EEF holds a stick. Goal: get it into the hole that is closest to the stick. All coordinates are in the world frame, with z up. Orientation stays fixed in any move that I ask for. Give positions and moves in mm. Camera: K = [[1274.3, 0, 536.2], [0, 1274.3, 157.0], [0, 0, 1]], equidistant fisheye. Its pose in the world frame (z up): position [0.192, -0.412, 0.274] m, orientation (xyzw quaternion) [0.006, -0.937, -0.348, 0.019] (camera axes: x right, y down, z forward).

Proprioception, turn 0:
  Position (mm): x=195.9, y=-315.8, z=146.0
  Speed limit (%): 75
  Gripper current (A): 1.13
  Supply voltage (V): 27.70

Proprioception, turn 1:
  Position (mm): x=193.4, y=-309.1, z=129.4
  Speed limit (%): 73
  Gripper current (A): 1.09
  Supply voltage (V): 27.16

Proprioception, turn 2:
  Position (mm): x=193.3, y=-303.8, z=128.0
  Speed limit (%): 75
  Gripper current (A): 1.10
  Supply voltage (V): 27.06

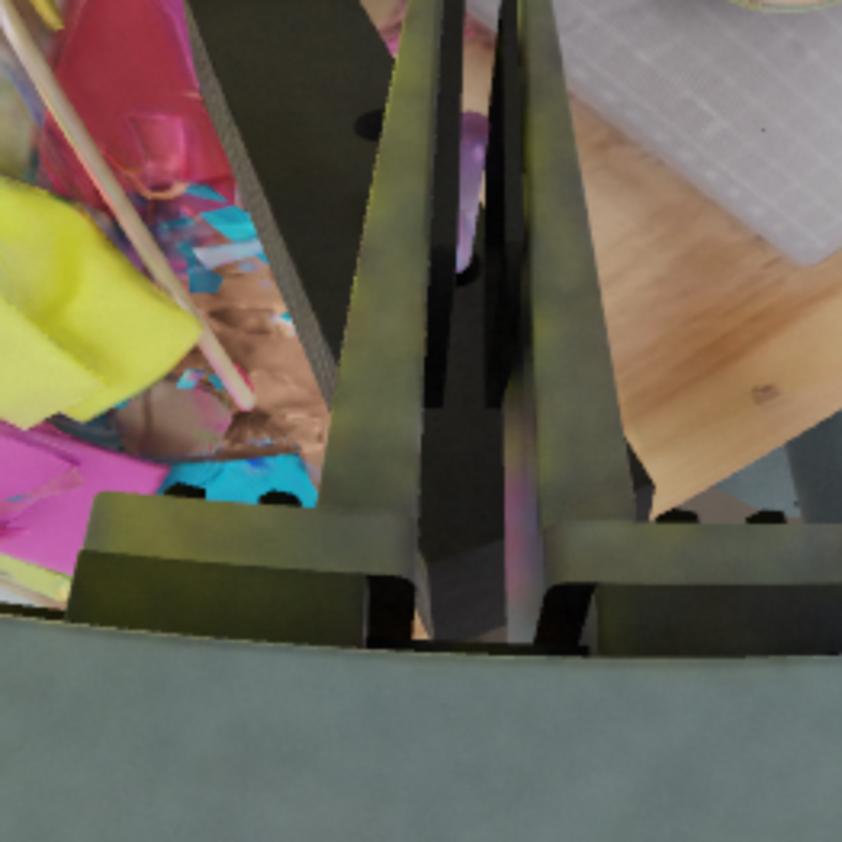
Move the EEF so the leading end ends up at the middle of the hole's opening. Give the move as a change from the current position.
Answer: x=-0.4, y=3.4, z=-1.5

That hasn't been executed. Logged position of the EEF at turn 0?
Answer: x=195.9, y=-315.8, z=146.0

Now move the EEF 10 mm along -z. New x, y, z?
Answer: x=193.3, y=-303.8, z=118.0
